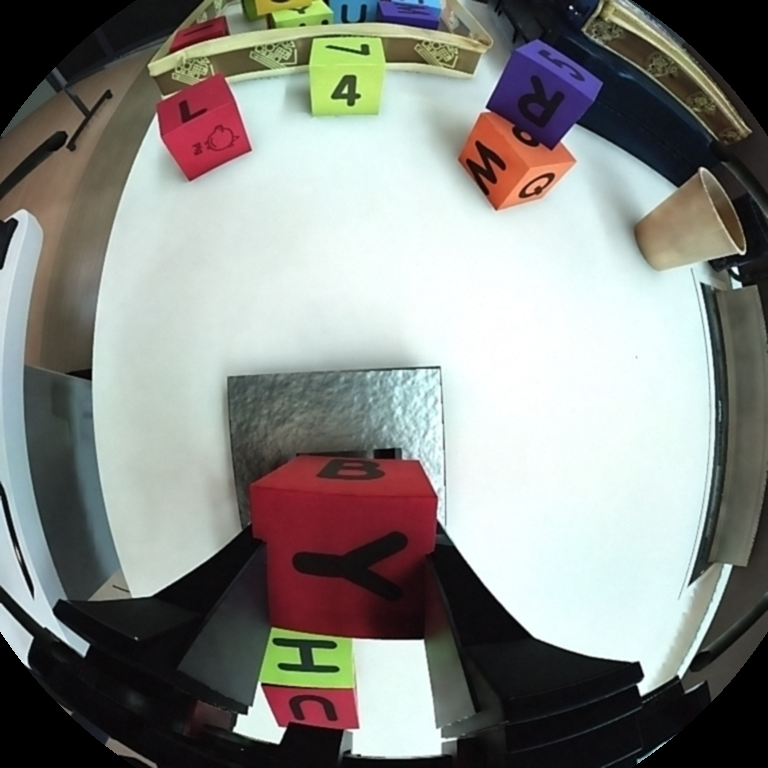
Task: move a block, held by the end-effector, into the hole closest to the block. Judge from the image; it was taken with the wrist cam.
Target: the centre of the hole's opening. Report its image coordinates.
(348, 505)
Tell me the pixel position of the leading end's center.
(357, 514)
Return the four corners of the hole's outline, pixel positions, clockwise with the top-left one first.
(287, 453), (401, 447), (406, 548), (299, 555)
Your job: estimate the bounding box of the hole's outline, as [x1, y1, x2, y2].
[287, 447, 406, 555]
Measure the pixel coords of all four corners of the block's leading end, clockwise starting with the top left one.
(299, 454), (419, 459), (414, 565), (302, 558)
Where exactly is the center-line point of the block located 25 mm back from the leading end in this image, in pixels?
(351, 538)
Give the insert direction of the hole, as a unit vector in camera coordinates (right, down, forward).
[-0.11, 0.05, 0.99]
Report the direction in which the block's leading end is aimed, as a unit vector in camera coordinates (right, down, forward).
[0.01, 0.05, 1.00]
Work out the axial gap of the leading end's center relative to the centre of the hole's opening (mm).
9.5
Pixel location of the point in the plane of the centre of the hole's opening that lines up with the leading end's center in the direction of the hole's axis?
(357, 506)
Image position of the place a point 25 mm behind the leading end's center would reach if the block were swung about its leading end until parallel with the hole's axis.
(360, 538)
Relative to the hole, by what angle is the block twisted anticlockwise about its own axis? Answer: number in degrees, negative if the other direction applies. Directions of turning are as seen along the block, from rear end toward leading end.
-5
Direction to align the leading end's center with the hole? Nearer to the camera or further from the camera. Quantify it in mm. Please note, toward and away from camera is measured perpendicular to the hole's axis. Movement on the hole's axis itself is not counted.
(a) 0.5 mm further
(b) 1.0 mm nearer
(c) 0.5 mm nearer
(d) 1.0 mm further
b
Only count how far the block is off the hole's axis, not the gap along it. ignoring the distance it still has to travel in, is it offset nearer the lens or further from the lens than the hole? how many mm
further from the lens, 1.0 mm
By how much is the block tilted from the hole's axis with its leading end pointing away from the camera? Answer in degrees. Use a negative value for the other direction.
0
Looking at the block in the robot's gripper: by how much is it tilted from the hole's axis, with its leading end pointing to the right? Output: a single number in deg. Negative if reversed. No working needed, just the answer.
7
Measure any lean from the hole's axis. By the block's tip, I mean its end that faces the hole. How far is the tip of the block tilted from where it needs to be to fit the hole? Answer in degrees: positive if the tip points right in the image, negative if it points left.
+7°
